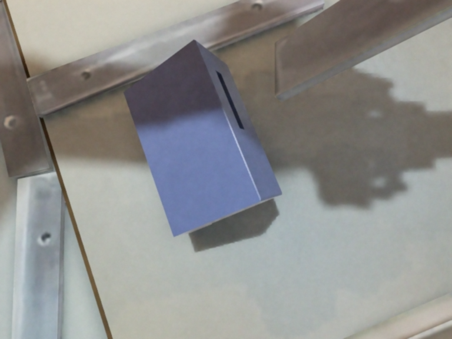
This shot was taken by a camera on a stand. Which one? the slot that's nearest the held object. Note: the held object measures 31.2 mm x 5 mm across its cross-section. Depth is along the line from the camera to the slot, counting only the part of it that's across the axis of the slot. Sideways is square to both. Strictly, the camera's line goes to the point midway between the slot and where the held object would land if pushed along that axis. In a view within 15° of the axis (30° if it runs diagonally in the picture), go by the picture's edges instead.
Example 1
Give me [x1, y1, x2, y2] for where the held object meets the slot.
[170, 0, 430, 260]
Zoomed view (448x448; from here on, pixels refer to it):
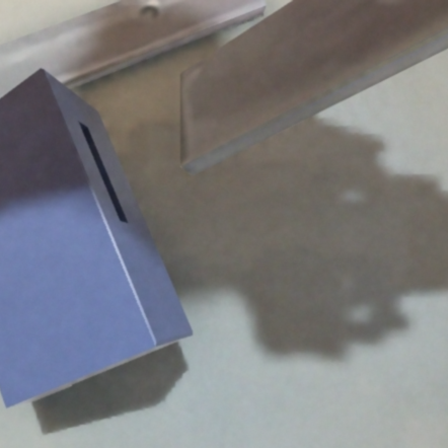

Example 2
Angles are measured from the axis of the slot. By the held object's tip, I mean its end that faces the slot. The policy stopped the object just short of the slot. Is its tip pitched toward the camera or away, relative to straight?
Its tip is pitched away from the camera.

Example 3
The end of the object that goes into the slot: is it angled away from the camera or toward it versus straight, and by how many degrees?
Away from the camera, 17°

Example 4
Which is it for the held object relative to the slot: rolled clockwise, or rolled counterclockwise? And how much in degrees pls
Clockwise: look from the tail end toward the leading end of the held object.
clockwise, 24°

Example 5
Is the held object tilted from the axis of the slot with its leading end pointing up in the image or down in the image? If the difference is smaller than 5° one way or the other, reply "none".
none

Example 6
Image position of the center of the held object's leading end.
(183, 125)

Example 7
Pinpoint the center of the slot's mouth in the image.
(103, 172)

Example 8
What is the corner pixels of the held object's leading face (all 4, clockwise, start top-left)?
(175, 77), (185, 88), (191, 176), (180, 167)

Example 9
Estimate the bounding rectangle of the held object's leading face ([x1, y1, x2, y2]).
[175, 77, 191, 176]

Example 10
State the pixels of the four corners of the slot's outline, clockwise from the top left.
(78, 120), (87, 127), (128, 223), (119, 220)

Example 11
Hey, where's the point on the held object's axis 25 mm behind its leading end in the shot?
(272, 74)

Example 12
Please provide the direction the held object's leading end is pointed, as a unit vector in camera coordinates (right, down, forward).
[-0.73, 0.26, 0.63]

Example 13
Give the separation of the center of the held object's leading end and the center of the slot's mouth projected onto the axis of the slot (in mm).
25.6 mm

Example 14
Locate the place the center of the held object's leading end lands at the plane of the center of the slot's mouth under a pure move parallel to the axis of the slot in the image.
(103, 173)

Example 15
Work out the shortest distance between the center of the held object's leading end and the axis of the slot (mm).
0.5 mm
